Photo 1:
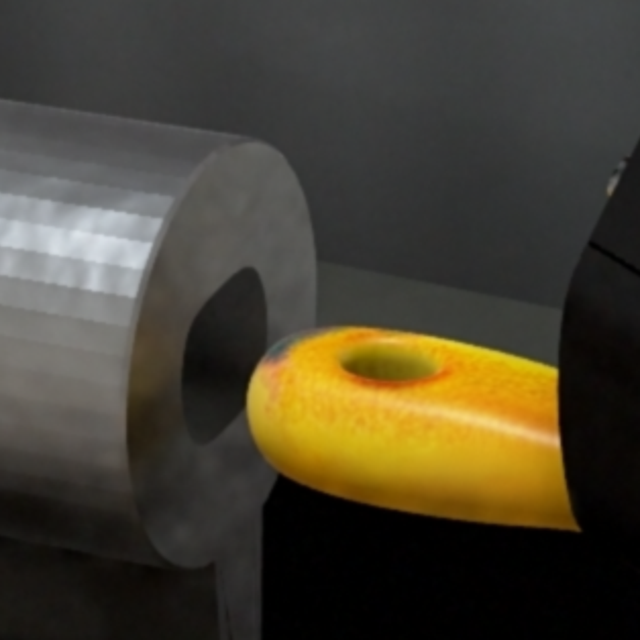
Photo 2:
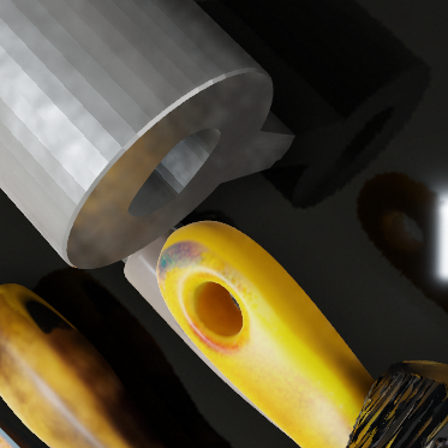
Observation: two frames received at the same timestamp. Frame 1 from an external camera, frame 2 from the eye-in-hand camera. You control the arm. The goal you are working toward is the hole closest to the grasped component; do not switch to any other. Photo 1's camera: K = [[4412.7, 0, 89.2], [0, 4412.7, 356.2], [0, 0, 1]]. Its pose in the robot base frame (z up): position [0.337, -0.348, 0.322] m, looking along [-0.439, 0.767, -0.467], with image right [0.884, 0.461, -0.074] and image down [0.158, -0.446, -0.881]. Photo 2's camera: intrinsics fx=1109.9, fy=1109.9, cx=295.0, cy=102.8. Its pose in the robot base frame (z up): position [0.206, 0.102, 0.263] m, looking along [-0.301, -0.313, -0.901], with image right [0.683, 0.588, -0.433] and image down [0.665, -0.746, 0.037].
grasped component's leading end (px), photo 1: [250, 390]
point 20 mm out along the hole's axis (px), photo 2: [252, 254]
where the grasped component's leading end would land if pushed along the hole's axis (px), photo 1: [192, 380]
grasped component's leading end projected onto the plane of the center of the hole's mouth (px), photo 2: [147, 205]
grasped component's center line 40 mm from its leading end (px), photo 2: [333, 408]
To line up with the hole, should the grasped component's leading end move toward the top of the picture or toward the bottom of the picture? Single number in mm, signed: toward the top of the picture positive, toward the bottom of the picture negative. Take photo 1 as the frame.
3
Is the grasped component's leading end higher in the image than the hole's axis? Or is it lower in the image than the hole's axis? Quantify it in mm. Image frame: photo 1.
lower, 3 mm
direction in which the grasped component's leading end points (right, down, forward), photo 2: [-0.68, -0.68, 0.29]
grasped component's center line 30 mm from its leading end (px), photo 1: [514, 443]
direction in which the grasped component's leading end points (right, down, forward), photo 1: [-0.88, -0.17, 0.45]
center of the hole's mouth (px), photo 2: [174, 173]
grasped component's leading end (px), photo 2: [172, 233]
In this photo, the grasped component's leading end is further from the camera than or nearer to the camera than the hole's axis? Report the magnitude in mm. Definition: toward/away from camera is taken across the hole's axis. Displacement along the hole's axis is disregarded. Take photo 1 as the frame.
nearer, 7 mm
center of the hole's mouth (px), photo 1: [225, 355]
